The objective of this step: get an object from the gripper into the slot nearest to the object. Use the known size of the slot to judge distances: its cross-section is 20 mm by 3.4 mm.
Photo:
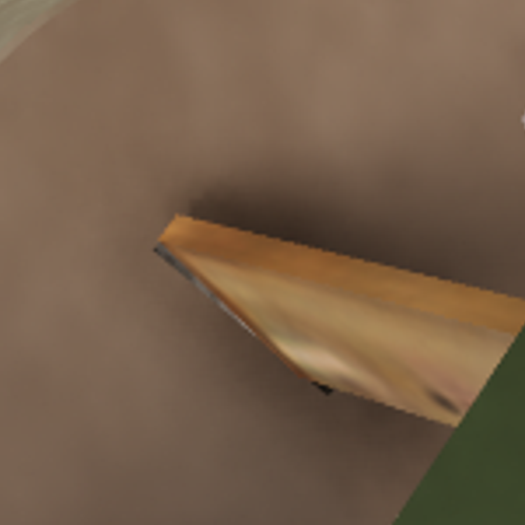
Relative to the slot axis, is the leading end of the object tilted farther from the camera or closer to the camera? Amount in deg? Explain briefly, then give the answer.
If it were straight, the object would be seen about 22° from end-on
It's seen about 41° from end-on
Its rear end leans 41 - 22 = 19° farther from the camera, so its leading end points closer to the camera
Final answer: closer, 19°

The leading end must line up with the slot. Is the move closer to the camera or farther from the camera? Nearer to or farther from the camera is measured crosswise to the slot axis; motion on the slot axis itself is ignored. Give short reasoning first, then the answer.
Leading end at [235, 296], slot at [255, 308]
Gap along the axis ≈ 4.5 mm
Pushed straight in, it lands at [215, 291]
Its miss has a component of 43.3 px closer to the camera
Scale that way ≈ 11.36 px/mm
Offset = 43.3 / 11.36 = 3.8 mm
Final answer: farther

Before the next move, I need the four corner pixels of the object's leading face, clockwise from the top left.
[176, 214], [307, 349], [290, 374], [158, 240]

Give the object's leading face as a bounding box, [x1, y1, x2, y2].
[158, 214, 307, 374]

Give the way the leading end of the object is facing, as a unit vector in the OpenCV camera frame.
[-0.72, -0.12, 0.69]

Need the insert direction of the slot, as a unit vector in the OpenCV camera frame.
[-0.47, -0.02, 0.88]

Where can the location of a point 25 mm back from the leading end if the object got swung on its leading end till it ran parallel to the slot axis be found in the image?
[367, 330]

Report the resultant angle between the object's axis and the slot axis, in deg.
19°
